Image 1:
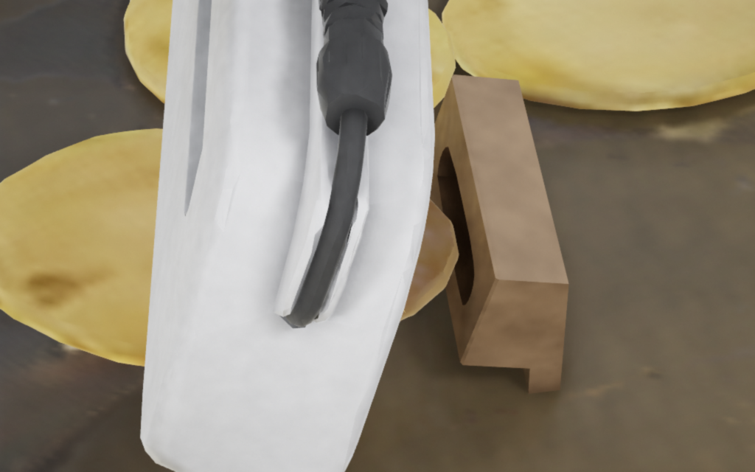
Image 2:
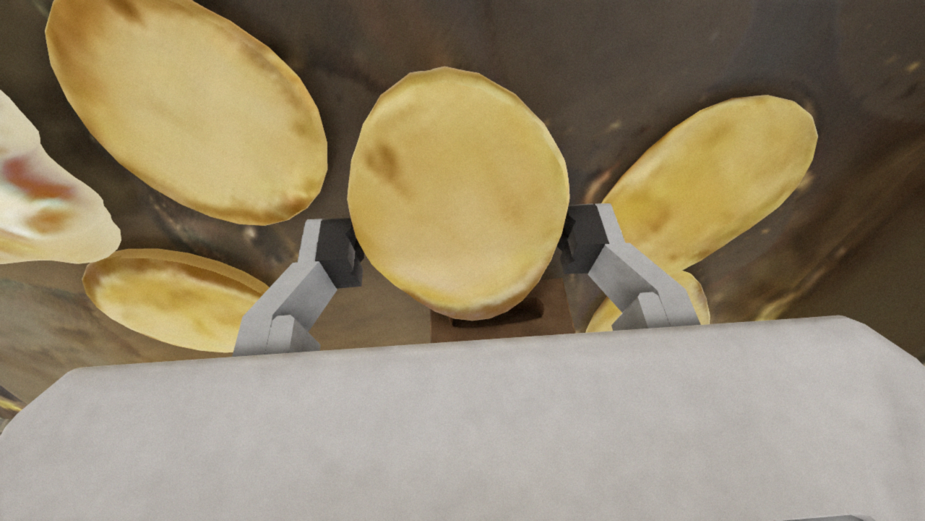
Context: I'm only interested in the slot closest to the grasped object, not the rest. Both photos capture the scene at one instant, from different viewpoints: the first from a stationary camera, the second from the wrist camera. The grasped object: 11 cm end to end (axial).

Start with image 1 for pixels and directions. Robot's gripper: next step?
Tilt the grasped object's rear end 3 degrees up in the image and 4 degrees towards the camera, pivoting on its leading end. Move the grasped object 5 mm up in the image and 5 mm away from the camera. Then push it straight in.
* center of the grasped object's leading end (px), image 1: (455, 243)
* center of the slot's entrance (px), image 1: (455, 222)
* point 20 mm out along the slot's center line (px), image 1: (371, 216)
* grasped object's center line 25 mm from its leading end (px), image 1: (346, 242)
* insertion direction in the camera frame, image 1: [0.96, 0.06, 0.26]
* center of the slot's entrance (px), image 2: (495, 312)
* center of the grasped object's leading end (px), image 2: (480, 314)
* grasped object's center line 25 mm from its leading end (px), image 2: (474, 284)
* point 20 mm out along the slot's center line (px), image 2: (493, 292)
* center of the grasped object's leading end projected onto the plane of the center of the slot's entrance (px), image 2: (480, 315)
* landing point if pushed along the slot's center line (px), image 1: (461, 243)
